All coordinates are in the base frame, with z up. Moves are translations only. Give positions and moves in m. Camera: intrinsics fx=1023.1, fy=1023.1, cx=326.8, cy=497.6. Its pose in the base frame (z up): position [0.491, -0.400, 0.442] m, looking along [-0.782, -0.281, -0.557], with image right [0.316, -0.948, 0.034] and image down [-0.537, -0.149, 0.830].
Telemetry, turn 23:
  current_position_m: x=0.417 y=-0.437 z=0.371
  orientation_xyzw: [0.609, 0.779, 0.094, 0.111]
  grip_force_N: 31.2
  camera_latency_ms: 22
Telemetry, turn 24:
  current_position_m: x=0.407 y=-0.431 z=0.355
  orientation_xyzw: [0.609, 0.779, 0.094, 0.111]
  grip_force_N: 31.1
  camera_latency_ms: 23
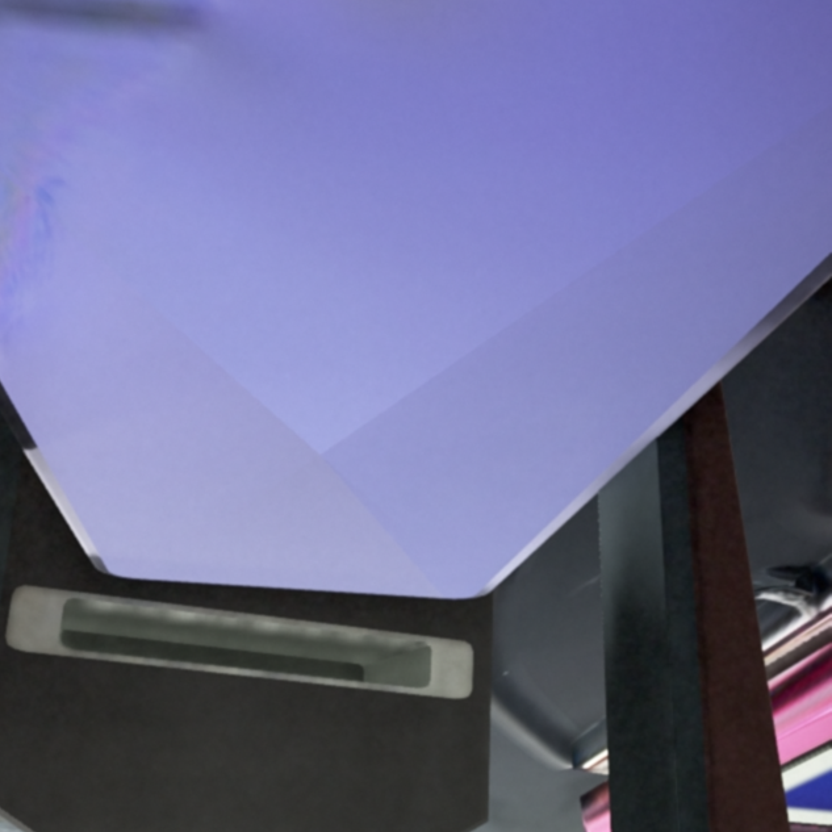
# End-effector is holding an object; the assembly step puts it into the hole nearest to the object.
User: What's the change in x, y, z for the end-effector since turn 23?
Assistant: x=-0.010 y=0.006 z=-0.016
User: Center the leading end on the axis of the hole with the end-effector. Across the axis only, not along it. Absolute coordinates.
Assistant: x=0.403 y=-0.427 z=0.368
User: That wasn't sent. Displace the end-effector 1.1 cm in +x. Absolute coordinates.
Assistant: x=0.418 y=-0.431 z=0.355
